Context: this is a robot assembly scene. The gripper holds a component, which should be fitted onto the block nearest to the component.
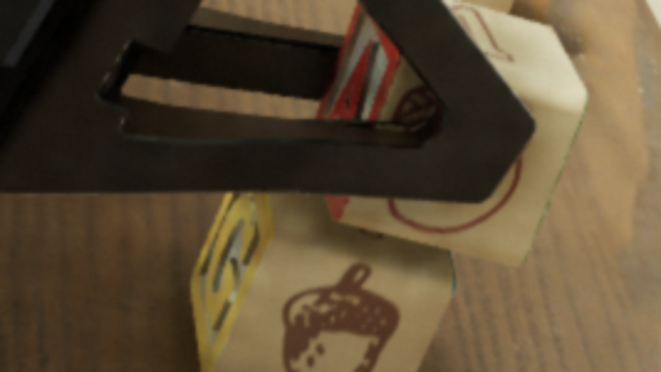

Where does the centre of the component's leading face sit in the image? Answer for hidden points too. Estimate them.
[411, 208]
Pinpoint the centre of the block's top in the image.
[355, 204]
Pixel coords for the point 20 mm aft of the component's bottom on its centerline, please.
[456, 92]
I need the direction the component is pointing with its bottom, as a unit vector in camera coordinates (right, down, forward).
[-0.36, 0.85, 0.37]
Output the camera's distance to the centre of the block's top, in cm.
52.6 cm
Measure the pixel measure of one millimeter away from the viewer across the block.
3.1
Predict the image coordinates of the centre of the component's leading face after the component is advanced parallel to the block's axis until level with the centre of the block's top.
[401, 229]
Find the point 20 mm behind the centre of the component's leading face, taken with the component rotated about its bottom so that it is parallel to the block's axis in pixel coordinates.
[461, 101]
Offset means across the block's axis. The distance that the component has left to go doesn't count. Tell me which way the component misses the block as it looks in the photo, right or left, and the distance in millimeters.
Right, 8.0 millimeters
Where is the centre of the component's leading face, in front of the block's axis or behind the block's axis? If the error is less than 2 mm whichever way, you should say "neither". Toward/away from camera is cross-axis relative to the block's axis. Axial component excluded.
neither
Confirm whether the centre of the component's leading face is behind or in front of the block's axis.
In front
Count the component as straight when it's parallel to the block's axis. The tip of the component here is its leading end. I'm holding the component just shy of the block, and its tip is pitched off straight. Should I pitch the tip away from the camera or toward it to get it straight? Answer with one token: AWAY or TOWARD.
AWAY
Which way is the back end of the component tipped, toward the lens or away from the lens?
Away from the lens
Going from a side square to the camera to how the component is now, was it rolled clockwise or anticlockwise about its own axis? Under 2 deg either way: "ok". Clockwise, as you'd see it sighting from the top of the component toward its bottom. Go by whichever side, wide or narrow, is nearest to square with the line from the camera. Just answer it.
Anticlockwise
